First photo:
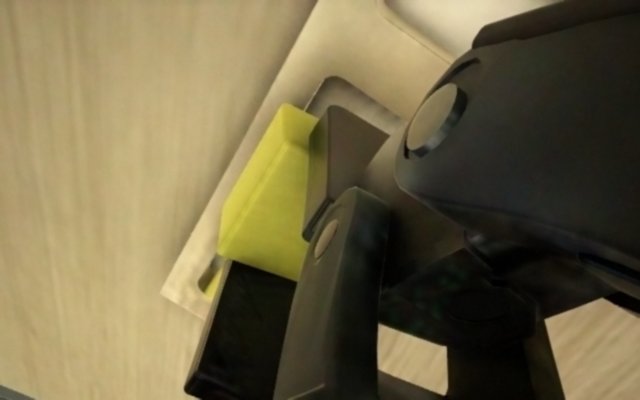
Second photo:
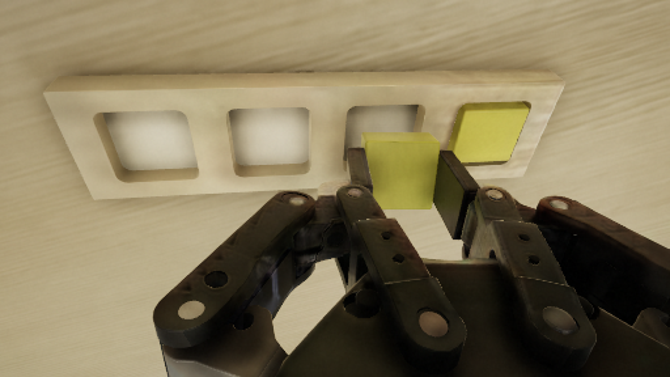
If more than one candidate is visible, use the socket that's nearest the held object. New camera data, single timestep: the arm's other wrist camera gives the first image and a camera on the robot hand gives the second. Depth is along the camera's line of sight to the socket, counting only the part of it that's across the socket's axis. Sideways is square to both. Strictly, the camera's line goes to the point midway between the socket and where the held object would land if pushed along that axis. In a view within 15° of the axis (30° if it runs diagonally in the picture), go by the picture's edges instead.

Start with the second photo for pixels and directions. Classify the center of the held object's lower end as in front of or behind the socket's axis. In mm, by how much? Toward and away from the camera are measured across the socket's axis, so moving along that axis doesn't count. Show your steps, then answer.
The second photo: leading end at x=393, y=164, socket at x=382, y=140
The first photo: leading end at x=310, y=183, socket at x=353, y=170
Let g be the gap along the axis, d the offset away from the second photo's camera, and s the offset to the right in the second photo
s ≈ 0.3 mm
In the second photo it looks 12.0 mm out along the axis: 0.6 g + 0.8 d = 12.0
In the first photo it looks -8.2 mm across the axis (right is positive): -0.98 d + 0.19 s = -8.2
Solving: g = 8.8 mm, d = 8.4 mm
=> behind, 8.4 mm
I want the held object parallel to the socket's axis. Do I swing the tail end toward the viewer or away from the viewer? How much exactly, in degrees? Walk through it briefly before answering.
If it were straight, the held object would be seen about 41° from end-on
It's seen about 22° from end-on
Its tail end leans 41 - 22 = 19° toward the viewer, so its leading end points away from the viewer
=> away, 19 deg
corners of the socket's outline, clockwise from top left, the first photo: x=328, y=68, x=461, y=159, x=372, y=253, x=259, y=180
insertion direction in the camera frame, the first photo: [0.24, -0.52, 0.82]
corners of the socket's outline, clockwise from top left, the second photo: x=347, y=106, x=427, y=104, x=412, y=169, x=342, y=172
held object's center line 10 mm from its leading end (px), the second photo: x=397, y=171
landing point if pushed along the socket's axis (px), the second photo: x=388, y=153
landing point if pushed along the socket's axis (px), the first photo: x=319, y=165
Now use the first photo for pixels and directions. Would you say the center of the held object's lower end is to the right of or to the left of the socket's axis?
left
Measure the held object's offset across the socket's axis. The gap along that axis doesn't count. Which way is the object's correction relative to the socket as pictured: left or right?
Right
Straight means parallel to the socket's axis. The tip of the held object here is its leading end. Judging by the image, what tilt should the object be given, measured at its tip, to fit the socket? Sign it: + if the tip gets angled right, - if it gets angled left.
19°
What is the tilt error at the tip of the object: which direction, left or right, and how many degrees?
Left, 19°
